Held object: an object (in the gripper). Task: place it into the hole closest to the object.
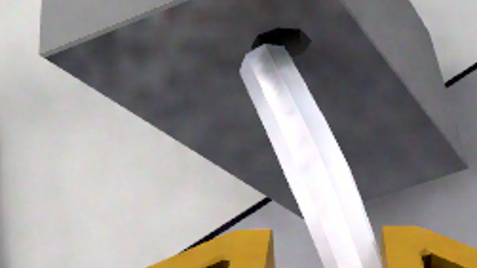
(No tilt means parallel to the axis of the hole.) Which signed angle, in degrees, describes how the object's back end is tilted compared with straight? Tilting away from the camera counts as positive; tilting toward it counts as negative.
-20°
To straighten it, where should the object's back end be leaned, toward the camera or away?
It should be leaned away from the camera.
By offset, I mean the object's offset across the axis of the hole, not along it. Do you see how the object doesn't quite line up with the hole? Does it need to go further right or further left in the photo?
It needs to go further right.
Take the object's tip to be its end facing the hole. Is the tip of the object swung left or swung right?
It's swung left.
